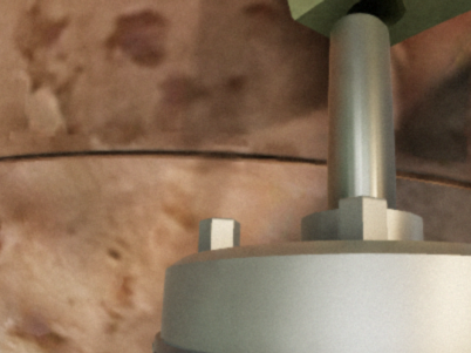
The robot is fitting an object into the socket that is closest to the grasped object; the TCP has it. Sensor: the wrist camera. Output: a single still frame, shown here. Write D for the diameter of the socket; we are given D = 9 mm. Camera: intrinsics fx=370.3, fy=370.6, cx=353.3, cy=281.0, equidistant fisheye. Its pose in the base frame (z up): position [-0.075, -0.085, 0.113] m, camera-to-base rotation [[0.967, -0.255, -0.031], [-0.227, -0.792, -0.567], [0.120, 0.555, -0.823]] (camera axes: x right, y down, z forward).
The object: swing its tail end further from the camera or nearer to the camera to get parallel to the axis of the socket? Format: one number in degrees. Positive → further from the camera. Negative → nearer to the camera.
8
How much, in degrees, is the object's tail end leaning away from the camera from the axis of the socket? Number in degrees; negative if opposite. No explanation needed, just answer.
-8
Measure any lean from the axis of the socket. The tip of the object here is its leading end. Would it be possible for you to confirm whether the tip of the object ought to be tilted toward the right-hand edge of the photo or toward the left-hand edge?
It ought to be tilted toward the left-hand edge.
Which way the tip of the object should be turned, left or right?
It should be turned to the left.
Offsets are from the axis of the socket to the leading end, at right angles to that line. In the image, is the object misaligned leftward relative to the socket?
Yes
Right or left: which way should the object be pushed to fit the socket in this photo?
It should be pushed to the right.
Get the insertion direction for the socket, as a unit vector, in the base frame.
[0.00, 0.84, -0.54]
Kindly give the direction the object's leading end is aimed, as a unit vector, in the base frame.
[0.25, 0.77, -0.59]
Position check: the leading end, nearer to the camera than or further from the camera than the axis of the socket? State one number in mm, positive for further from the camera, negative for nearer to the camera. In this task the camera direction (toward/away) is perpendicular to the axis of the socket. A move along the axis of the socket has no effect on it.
-1.3
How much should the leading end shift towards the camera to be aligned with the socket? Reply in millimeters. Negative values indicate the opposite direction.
-1.3
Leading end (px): (359, 28)
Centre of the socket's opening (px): (375, 14)
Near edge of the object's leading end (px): (352, 10)
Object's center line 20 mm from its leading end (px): (361, 156)
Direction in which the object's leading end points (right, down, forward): [0.00, -1.00, 0.04]
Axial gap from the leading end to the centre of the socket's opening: 2.6 mm
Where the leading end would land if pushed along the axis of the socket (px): (354, 15)
